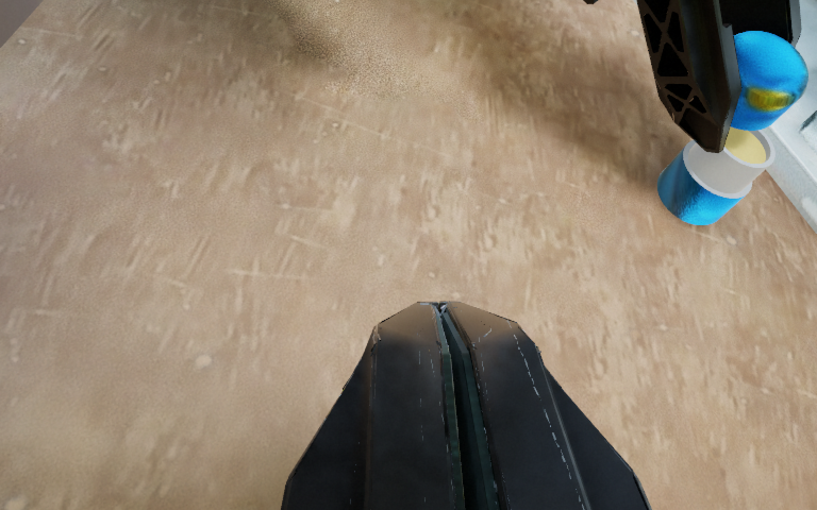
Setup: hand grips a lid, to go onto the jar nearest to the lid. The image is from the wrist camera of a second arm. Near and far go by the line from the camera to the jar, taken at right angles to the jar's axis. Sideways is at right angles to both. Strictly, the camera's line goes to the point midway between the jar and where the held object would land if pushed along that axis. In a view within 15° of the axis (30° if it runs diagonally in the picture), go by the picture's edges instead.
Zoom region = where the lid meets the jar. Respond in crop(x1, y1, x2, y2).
crop(607, 30, 817, 240)
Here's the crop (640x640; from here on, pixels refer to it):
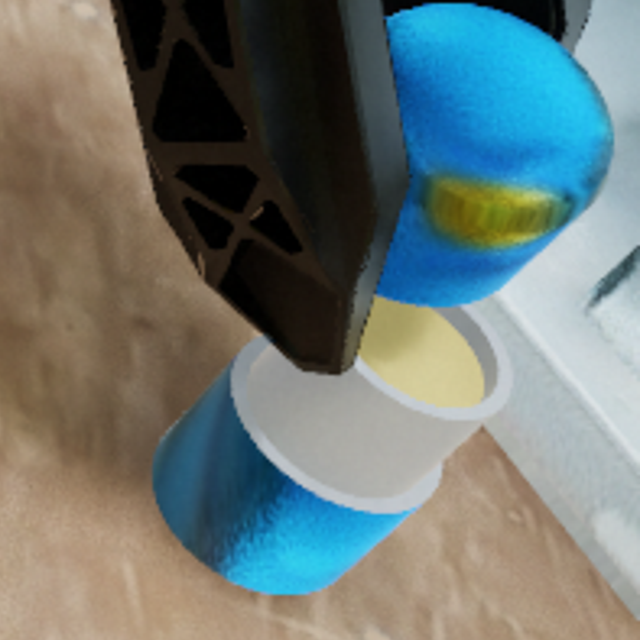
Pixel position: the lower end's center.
[398, 201]
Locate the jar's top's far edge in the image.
[459, 293]
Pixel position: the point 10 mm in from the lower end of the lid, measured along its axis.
[445, 151]
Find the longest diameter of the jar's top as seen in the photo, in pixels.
213 px
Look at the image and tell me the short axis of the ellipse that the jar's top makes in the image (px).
122 px
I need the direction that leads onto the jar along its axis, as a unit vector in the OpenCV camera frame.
[-0.23, 0.51, 0.83]
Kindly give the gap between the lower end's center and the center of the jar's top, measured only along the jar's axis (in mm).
12.2 mm
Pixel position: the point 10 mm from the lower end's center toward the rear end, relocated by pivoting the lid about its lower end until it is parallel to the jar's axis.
[451, 143]
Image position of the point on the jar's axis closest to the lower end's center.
[482, 275]
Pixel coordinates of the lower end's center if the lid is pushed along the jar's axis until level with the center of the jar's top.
[339, 266]
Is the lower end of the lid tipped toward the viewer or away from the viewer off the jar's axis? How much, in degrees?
Away, 11°
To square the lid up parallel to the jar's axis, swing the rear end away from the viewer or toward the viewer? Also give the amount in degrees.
Away, 11°
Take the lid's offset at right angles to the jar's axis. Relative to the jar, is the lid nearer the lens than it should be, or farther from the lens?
Farther
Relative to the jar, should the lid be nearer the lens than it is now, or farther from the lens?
Nearer
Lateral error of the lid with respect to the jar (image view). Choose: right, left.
Left
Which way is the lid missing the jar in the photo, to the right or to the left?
It's missing it to the left.
